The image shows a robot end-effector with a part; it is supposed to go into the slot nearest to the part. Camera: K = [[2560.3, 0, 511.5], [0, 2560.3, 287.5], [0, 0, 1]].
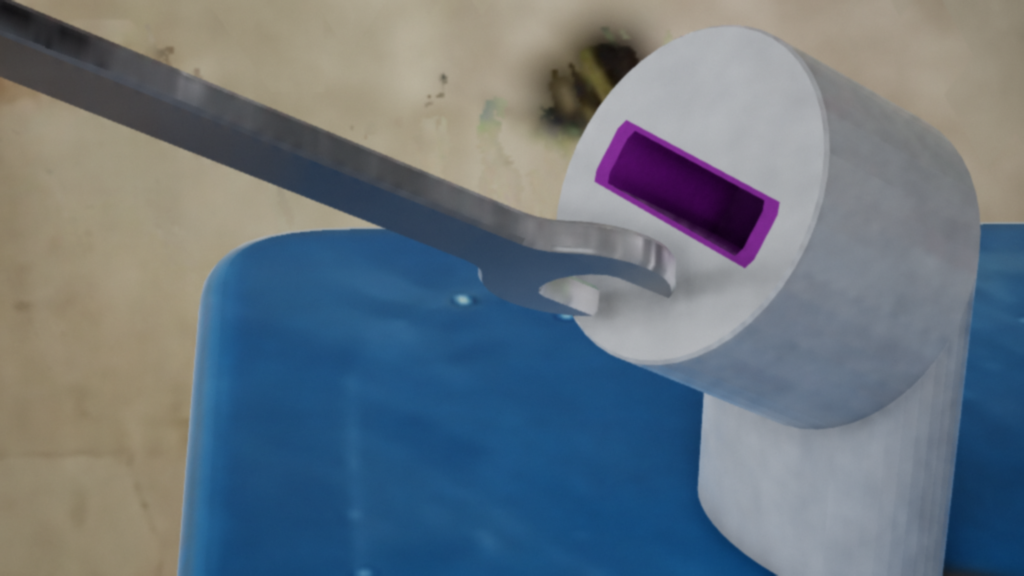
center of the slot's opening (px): [683, 191]
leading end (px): [634, 292]
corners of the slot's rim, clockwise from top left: [632, 129], [767, 202], [738, 257], [605, 181]
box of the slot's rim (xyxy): [605, 129, 767, 257]
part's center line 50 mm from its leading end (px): [381, 190]
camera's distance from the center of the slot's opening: 37.9 cm
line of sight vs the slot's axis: 46°
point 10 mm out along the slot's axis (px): [638, 169]
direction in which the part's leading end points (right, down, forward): [0.71, 0.27, 0.65]
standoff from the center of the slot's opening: 1.7 mm
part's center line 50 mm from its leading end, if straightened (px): [388, 185]
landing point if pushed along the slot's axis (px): [642, 296]
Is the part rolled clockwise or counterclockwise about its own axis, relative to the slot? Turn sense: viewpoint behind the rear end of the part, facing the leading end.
counterclockwise
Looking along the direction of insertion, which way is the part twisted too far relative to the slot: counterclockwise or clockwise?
counterclockwise
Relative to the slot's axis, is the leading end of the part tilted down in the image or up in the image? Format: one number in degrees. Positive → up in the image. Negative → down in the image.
1
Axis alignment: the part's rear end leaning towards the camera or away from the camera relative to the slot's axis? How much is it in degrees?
away, 1°
